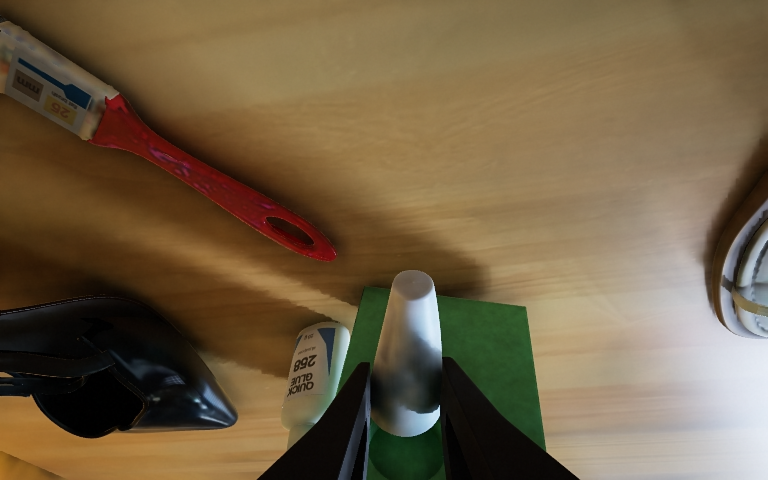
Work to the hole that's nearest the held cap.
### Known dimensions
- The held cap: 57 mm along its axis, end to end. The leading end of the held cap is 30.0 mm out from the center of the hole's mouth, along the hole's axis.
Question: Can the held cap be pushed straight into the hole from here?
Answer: No. Move the held cap 2 mm to the right. Then slide it straight in.
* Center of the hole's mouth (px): (406, 441)
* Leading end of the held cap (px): (403, 401)
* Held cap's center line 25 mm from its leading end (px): (407, 359)
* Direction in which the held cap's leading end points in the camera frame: [0.00, 0.73, 0.68]
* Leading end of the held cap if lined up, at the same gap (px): (411, 405)
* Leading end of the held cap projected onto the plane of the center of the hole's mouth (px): (400, 437)
